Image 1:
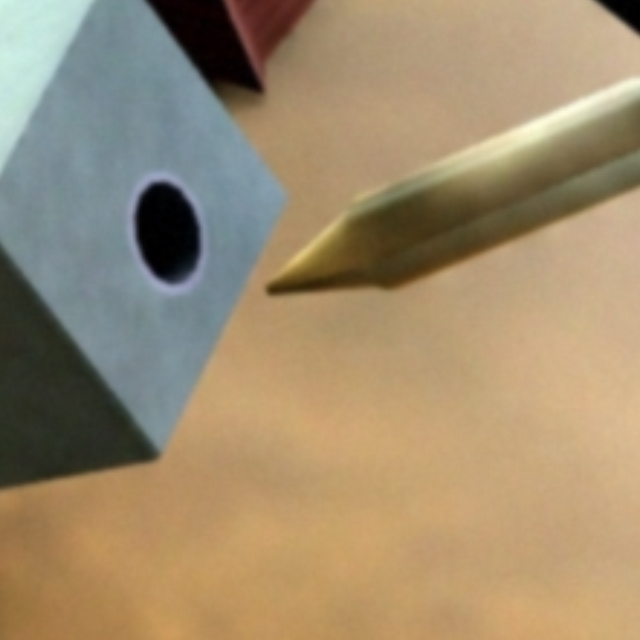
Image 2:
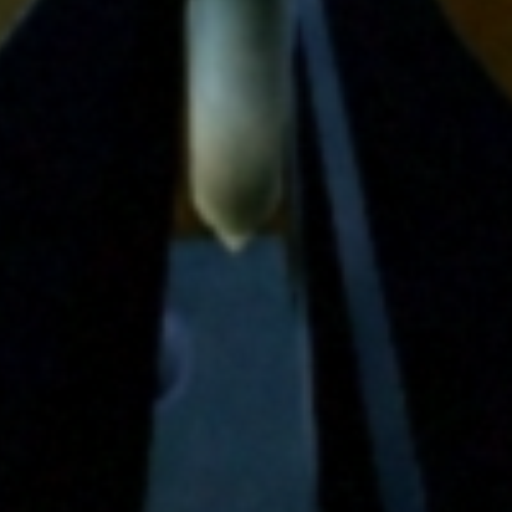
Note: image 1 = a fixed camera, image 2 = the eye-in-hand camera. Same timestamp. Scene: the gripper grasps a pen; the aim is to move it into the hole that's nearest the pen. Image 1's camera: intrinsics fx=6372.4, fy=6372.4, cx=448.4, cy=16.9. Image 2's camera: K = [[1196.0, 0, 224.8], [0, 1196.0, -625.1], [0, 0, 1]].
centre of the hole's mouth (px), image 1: (167, 233)
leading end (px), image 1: (269, 289)
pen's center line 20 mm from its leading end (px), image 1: (435, 218)
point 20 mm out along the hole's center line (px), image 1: (329, 198)
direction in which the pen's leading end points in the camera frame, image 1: [-0.79, 0.35, 0.50]
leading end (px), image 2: (235, 246)
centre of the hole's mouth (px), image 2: (139, 352)
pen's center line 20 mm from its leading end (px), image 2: (236, 152)
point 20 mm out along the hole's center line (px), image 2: (161, 246)
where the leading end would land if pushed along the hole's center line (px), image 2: (215, 325)
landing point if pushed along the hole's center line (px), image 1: (145, 314)
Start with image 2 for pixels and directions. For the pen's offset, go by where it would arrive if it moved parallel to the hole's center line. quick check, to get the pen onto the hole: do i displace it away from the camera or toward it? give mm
toward the camera, 5 mm
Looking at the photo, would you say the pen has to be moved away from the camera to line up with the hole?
No
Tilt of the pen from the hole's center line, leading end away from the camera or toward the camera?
away
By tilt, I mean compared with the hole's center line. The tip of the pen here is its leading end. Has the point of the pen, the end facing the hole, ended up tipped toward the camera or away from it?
Away from it
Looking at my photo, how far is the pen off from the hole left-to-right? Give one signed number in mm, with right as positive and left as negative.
+8 mm
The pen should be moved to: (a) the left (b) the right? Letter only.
a
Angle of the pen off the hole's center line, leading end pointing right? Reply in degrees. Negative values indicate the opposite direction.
7
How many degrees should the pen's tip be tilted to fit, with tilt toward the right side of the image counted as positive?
-7°
